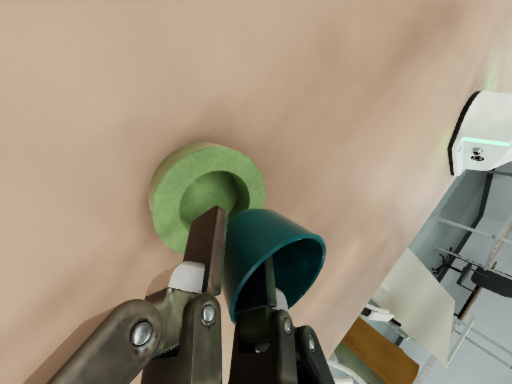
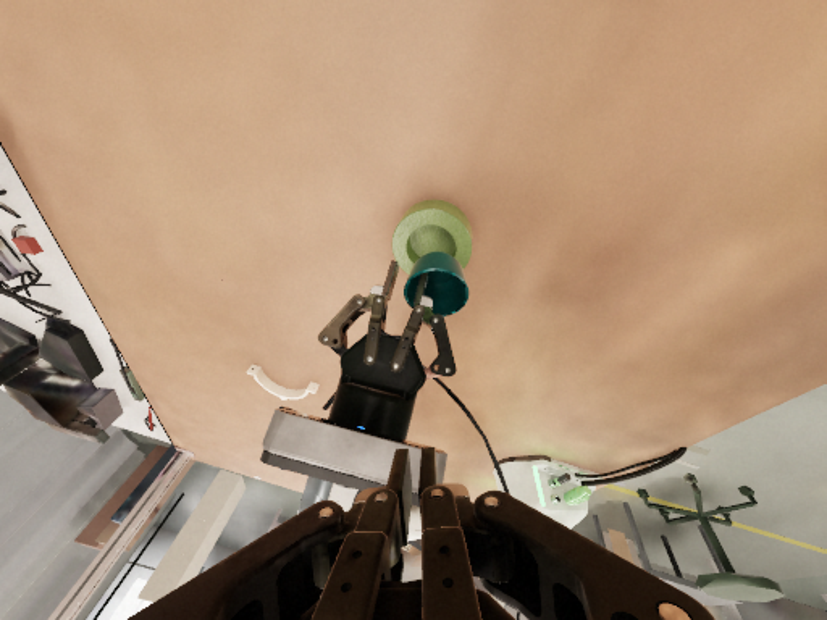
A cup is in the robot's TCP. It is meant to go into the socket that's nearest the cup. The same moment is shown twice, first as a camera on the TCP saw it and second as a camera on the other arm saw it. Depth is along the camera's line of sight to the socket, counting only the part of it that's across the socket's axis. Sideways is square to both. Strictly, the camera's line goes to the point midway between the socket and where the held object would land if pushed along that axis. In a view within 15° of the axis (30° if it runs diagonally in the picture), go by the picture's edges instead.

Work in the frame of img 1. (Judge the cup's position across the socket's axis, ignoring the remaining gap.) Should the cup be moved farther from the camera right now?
No
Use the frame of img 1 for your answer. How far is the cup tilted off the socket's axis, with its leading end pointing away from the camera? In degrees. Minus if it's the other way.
-7
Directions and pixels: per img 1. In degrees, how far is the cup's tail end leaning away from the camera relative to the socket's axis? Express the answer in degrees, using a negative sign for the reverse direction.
7
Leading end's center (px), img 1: x=245, y=234
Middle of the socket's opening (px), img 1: x=217, y=206
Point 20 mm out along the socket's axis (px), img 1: x=227, y=216
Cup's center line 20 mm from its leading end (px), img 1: x=260, y=253
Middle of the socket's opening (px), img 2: x=430, y=249
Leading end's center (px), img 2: x=437, y=268
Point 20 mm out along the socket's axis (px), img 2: x=428, y=257
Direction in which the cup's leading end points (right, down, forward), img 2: [0.09, -0.71, 0.70]
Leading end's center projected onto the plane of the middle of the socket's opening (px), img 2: x=440, y=253
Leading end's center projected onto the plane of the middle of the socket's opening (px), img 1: x=226, y=215
